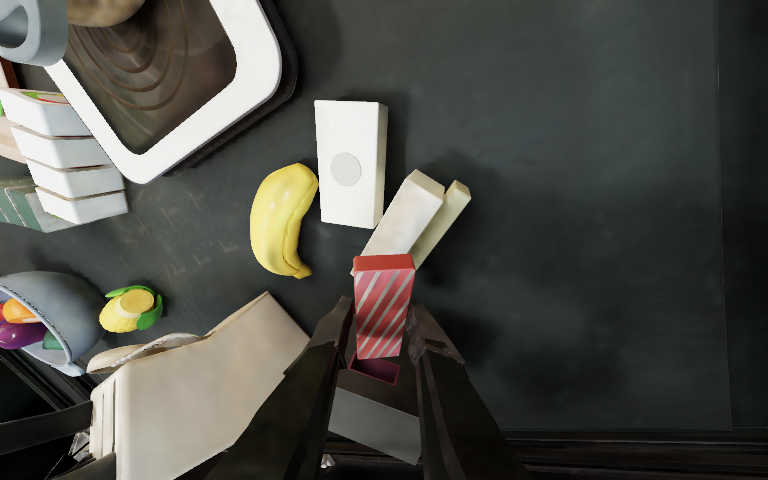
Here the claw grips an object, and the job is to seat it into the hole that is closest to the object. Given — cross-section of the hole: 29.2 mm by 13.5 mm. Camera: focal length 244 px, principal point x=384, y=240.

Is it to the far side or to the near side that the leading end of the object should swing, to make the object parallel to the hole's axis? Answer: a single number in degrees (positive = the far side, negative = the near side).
-14

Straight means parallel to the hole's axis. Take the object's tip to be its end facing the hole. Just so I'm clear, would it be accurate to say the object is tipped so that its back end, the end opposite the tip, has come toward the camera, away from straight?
Yes

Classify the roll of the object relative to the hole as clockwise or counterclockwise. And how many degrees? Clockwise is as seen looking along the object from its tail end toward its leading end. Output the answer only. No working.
23° counterclockwise

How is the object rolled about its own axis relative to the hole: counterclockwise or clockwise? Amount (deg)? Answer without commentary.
23° counterclockwise

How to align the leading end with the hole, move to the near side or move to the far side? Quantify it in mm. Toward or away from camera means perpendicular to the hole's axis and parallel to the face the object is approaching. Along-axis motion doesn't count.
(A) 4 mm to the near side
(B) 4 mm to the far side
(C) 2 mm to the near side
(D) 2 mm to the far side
B

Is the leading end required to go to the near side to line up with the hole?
no

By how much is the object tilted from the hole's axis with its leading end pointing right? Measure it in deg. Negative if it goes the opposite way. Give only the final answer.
4

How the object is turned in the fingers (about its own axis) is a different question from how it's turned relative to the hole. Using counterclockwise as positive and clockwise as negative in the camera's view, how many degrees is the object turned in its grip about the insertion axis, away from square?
+8°

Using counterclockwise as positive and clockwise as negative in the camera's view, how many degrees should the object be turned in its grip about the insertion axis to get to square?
-8°

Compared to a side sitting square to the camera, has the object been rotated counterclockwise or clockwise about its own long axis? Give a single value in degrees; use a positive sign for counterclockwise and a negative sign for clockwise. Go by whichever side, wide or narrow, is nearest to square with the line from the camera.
10
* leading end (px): x=377, y=350
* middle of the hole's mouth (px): x=374, y=367
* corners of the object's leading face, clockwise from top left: x=356, y=344, x=397, y=341, x=399, y=356, x=357, y=360
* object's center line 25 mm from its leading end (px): x=379, y=328
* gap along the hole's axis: 21 mm
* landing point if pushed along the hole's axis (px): x=373, y=372
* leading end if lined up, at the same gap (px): x=379, y=344
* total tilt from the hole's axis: 15°
